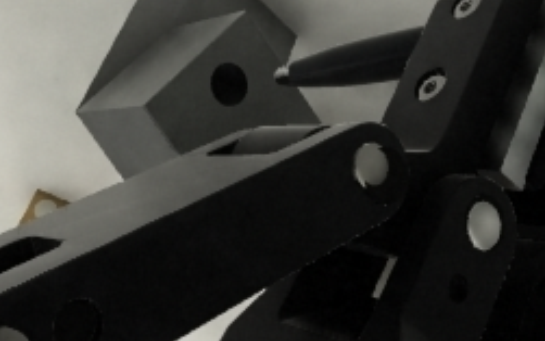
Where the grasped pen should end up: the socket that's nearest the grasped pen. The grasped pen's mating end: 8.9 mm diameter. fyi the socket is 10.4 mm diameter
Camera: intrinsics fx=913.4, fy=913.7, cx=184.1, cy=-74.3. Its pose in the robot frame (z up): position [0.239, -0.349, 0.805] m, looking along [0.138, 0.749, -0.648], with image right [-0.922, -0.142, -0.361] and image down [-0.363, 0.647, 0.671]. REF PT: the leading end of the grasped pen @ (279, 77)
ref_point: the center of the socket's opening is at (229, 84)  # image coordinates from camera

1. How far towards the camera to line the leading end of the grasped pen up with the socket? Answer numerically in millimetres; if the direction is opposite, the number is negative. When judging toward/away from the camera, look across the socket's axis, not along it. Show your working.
Leading end at (279, 77), socket at (229, 84)
Gap along the axis ≈ 22.8 mm
Pushed straight in, it lands at (223, 84)
Its miss has a component of 6.2 px towards the camera
Scale that way ≈ 3.52 px/mm
Offset = 6.2 / 3.52 = 1.8 mm
Answer: -1.8
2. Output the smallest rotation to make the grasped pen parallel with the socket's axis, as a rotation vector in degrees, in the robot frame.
[-3, 2, 0]
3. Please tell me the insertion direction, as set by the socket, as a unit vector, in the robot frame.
[0.50, 0.84, -0.22]
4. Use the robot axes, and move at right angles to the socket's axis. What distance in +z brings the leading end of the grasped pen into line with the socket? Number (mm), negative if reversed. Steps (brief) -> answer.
Move down in the image ≈ 0.1 mm, along [-0.49, 0.48, 0.73]
Move away from the camera ≈ 1.8 mm, along [-0.71, 0.26, -0.65]
z: 0.1 × 0.73 + 1.8 × -0.65 = -1.1 mm
Answer: -1.1
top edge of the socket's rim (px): (226, 62)
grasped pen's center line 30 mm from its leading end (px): (376, 59)
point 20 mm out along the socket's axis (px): (278, 78)
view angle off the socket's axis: 33 degrees
